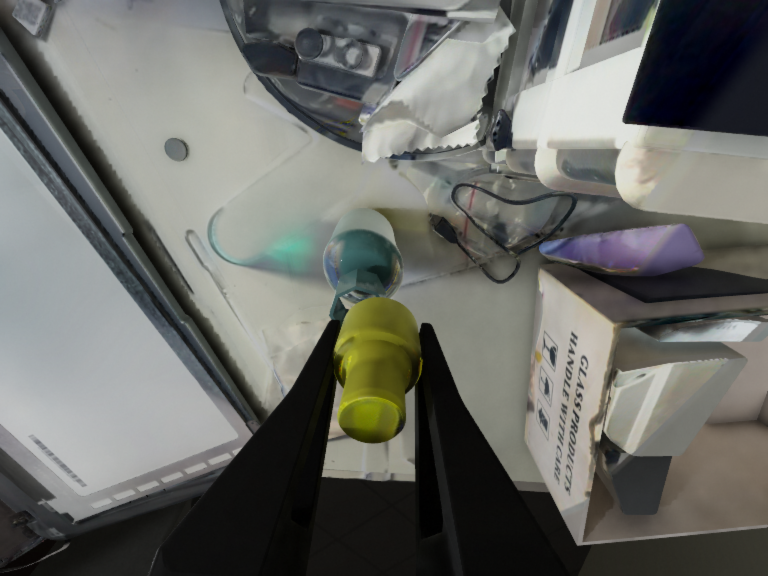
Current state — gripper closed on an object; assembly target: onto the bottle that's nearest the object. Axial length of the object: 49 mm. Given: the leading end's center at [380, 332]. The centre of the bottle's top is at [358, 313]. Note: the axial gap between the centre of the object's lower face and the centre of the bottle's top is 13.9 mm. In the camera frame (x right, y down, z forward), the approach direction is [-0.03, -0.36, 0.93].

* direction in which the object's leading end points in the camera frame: [0.04, -0.34, 0.94]
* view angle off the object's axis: 27°
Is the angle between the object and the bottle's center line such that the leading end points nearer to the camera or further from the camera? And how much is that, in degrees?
further, 1°
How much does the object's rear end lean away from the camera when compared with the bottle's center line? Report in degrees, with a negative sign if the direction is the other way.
-1
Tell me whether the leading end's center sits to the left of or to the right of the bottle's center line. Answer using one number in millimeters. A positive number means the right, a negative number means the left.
8
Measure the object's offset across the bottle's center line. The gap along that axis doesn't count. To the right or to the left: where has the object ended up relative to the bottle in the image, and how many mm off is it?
To the right, 8 mm
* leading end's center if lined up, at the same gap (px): [357, 329]
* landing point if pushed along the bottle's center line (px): [379, 315]
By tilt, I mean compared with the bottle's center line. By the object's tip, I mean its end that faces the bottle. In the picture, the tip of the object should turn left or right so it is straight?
left
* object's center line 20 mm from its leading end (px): [377, 360]
